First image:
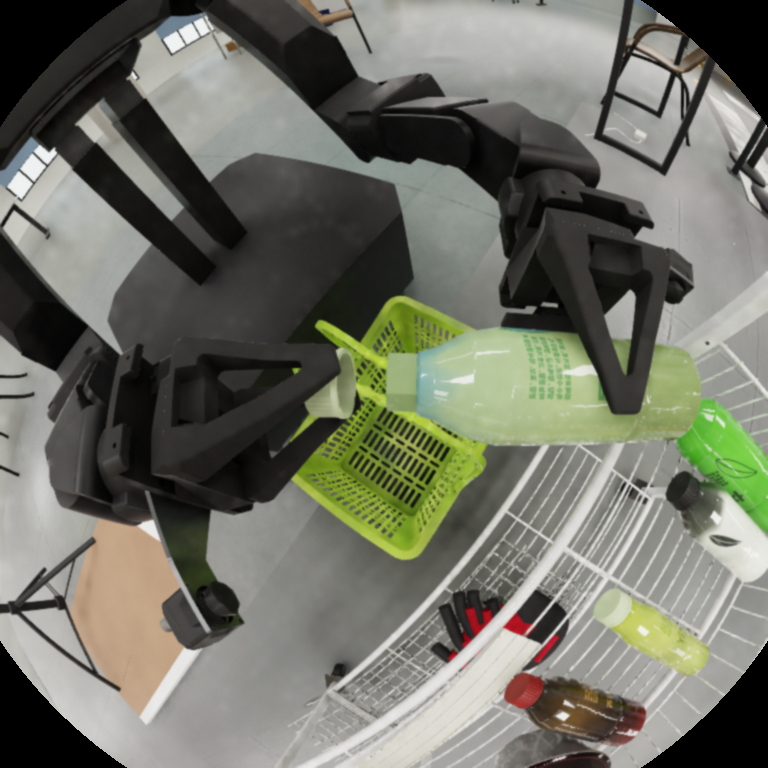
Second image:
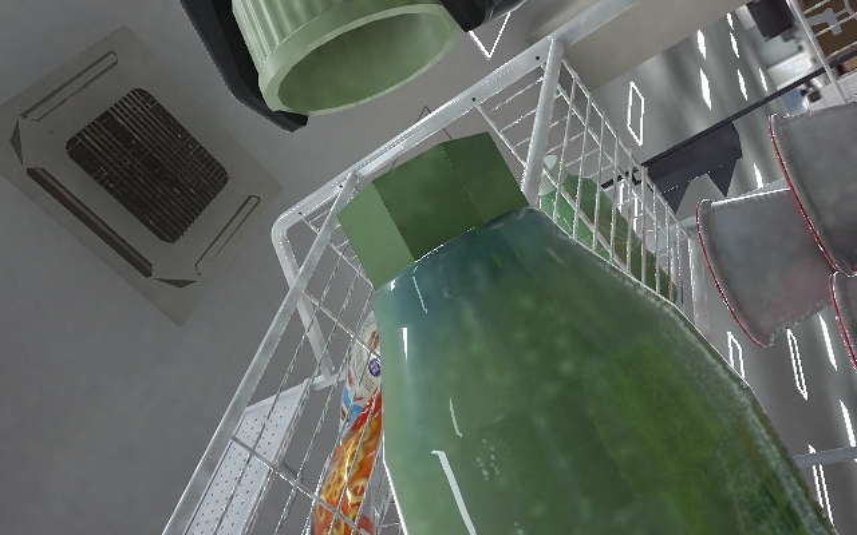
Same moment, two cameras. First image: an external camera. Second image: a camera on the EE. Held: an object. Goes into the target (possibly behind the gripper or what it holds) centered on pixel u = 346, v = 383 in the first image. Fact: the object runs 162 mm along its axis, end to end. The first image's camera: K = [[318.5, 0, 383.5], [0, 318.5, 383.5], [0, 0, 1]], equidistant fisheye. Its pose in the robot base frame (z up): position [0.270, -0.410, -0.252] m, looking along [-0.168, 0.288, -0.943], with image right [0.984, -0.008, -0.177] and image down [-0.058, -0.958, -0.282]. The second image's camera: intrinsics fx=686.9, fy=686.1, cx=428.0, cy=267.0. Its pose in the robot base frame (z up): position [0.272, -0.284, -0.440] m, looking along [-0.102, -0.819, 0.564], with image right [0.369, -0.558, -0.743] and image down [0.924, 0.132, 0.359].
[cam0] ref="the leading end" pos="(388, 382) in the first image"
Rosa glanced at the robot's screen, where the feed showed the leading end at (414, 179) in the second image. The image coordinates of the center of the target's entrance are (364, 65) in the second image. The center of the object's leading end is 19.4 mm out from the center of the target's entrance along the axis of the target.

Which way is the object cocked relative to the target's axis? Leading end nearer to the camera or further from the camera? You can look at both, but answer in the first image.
nearer
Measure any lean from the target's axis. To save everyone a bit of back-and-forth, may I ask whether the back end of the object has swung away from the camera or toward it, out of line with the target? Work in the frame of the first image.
Away
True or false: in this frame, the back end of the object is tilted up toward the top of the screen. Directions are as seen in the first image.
False
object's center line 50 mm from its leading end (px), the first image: (499, 386)
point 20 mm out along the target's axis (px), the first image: (389, 382)
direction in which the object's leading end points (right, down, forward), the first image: [-1.00, -0.03, 0.09]
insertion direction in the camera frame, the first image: [-0.99, 0.02, 0.17]
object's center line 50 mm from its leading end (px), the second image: (581, 479)
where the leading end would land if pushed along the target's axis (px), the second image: (364, 65)
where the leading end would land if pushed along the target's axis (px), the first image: (346, 383)
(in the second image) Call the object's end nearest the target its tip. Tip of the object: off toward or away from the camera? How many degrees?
Away, 2°
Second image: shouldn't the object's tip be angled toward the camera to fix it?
yes
